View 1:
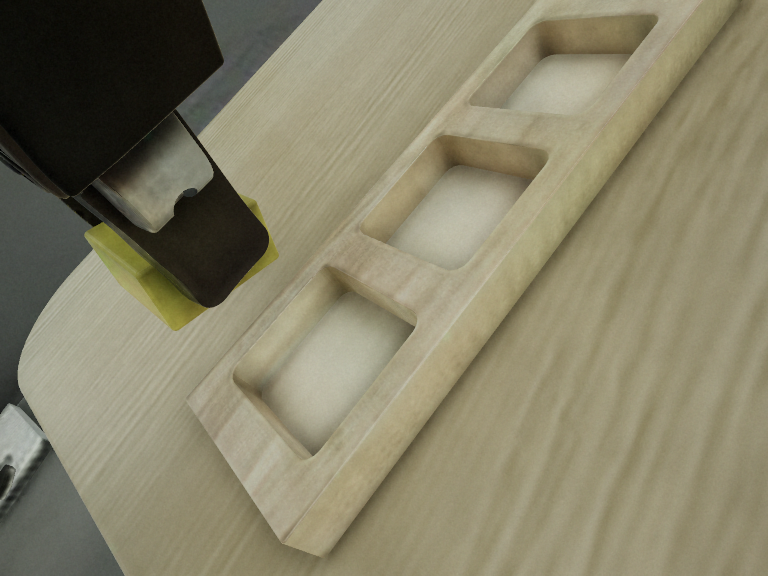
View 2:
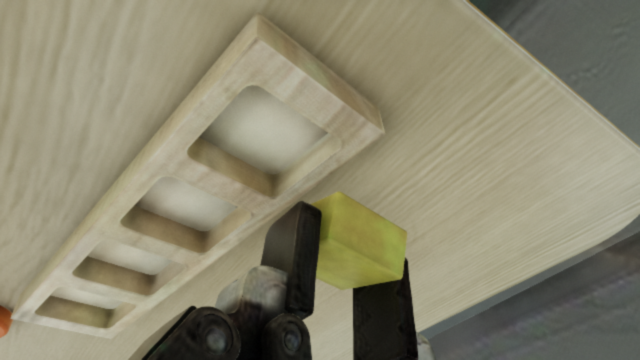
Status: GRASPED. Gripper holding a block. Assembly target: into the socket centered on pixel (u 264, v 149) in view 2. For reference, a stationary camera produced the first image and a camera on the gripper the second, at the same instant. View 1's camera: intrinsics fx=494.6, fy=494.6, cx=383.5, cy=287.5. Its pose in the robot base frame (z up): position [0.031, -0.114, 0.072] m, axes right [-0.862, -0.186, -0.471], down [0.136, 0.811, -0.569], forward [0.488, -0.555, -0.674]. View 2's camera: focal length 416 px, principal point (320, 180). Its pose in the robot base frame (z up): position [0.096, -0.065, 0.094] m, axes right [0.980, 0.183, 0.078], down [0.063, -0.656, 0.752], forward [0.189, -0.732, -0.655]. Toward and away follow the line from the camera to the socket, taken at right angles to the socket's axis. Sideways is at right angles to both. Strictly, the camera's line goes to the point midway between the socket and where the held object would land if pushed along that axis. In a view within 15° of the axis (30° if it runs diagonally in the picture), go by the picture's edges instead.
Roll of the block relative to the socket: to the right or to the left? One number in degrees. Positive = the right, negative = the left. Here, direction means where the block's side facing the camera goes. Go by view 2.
-6

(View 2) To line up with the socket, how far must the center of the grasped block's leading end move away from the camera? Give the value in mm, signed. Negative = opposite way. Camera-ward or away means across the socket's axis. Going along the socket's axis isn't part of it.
-20.2

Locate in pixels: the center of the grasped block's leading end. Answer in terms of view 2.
(345, 222)

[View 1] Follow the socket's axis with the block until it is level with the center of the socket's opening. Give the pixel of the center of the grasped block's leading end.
(246, 310)

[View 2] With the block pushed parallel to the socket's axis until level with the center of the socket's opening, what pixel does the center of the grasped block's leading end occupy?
(339, 182)

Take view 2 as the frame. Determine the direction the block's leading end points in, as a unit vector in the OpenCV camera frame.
[0.21, -0.83, 0.52]

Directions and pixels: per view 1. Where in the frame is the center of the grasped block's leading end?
(199, 272)

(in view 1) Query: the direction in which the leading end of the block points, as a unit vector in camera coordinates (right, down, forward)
[0.20, 0.74, 0.65]

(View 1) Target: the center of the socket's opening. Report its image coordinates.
(317, 348)

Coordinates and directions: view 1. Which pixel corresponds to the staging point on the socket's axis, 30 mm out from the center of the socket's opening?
(230, 272)

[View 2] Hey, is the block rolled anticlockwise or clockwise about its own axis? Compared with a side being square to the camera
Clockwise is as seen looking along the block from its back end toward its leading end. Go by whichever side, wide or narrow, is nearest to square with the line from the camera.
clockwise

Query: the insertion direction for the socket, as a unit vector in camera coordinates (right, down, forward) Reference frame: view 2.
[-0.08, -0.75, 0.65]

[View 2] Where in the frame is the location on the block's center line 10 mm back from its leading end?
(340, 248)

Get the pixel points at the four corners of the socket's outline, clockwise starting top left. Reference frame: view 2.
(251, 80), (345, 144), (273, 200), (180, 154)

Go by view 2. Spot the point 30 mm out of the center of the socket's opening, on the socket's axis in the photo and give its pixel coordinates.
(262, 222)

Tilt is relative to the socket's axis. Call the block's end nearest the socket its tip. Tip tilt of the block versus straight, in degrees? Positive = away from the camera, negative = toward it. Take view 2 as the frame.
-9°

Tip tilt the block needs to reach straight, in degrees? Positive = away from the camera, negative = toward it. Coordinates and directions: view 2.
+9°

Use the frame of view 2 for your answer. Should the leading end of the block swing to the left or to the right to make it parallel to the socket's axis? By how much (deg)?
16 degrees left

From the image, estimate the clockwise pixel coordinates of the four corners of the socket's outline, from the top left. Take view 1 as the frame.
(326, 261), (426, 317), (305, 467), (226, 374)
